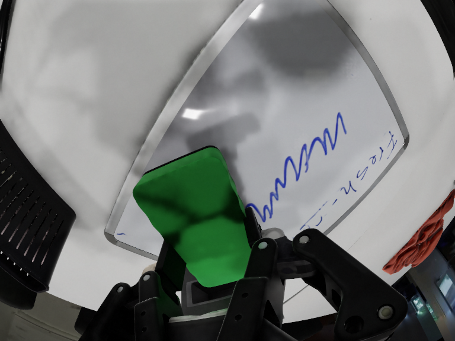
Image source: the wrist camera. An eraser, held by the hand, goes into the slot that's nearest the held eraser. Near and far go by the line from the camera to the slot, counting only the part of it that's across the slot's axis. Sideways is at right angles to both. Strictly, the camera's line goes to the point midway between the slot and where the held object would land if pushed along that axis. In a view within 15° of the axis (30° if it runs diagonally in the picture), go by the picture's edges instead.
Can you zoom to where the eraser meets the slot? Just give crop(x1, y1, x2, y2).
crop(60, 81, 320, 341)
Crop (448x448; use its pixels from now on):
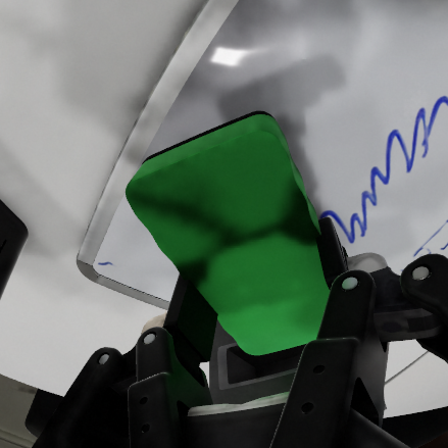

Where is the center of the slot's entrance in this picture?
[275, 353]

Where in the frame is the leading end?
[302, 329]

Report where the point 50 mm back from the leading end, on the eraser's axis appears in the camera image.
[259, 262]

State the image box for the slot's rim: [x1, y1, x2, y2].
[226, 317, 334, 384]

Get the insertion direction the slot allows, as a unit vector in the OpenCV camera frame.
[0.41, 0.75, 0.52]

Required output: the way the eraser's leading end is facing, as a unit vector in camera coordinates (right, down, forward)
[0.36, 0.84, 0.41]

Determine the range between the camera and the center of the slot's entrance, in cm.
18.8 cm

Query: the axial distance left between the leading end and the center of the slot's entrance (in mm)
9.9 mm

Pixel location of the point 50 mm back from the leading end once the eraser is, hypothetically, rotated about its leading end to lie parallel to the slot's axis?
[252, 277]

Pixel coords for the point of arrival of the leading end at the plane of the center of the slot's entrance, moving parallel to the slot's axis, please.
[309, 336]

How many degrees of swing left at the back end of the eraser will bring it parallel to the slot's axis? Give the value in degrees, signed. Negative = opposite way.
8

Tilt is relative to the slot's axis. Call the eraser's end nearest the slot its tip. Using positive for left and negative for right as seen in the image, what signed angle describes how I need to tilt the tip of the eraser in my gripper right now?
-8°

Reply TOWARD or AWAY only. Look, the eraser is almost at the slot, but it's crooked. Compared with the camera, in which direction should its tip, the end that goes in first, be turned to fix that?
AWAY

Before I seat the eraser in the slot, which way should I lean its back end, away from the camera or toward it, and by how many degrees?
Toward the camera, by 4 degrees.

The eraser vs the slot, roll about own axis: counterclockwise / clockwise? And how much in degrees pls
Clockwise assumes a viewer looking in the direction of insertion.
0°
